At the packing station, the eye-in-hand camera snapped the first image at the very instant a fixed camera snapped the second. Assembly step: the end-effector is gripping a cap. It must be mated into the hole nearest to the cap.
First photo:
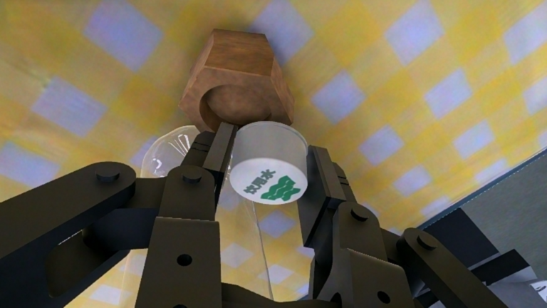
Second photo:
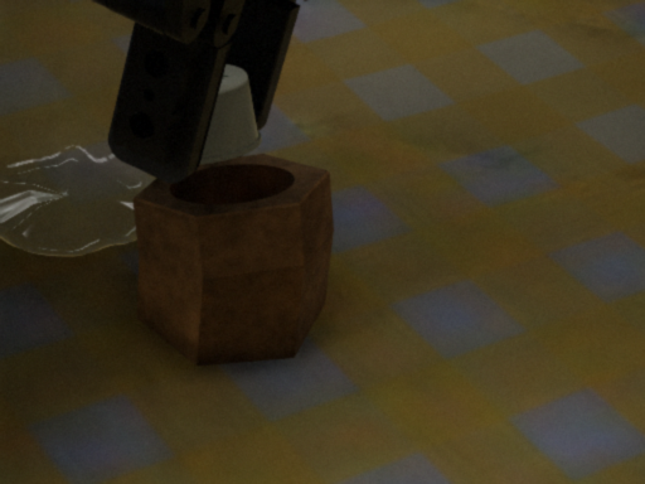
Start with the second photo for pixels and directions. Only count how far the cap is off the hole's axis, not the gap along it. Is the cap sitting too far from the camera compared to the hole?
No
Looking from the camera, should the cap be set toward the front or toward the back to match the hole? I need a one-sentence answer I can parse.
It should be set toward the back.
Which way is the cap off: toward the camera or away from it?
Toward the camera, 16 mm.
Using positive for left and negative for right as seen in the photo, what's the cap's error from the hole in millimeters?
+7 mm
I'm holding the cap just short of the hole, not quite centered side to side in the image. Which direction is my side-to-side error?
Leftward.
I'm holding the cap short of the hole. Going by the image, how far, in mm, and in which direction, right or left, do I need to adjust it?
7 mm, right
